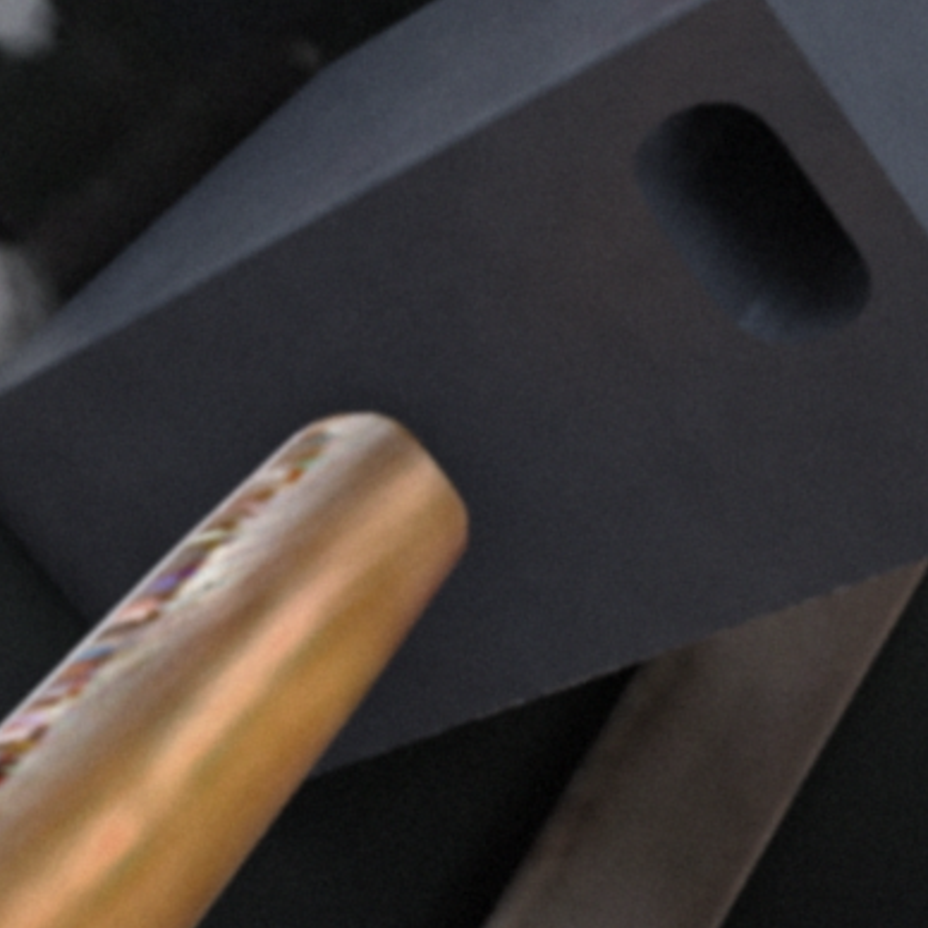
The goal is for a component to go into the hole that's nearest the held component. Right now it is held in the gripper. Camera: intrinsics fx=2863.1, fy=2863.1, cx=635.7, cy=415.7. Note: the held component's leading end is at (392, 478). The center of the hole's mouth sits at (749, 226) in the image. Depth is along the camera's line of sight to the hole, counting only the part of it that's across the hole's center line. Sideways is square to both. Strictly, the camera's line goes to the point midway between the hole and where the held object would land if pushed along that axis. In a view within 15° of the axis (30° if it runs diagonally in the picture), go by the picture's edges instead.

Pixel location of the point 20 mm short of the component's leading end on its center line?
(199, 704)
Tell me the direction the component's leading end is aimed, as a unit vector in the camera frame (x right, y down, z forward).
[0.44, -0.57, 0.70]
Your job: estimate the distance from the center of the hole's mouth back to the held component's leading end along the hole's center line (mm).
9 mm
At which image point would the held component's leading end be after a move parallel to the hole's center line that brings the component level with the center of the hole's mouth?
(472, 385)
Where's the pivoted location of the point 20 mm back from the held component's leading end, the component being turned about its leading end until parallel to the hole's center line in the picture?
(200, 700)
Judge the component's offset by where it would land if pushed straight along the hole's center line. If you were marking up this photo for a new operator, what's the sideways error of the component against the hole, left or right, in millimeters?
Left, 6 mm
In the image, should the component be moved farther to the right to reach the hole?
Yes
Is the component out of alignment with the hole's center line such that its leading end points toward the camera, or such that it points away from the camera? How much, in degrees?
Toward, 1°
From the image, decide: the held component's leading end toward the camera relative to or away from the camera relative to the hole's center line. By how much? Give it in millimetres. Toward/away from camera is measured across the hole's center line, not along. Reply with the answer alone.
Away, 23 mm
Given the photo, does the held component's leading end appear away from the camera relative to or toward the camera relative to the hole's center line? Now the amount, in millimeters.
Away, 23 mm
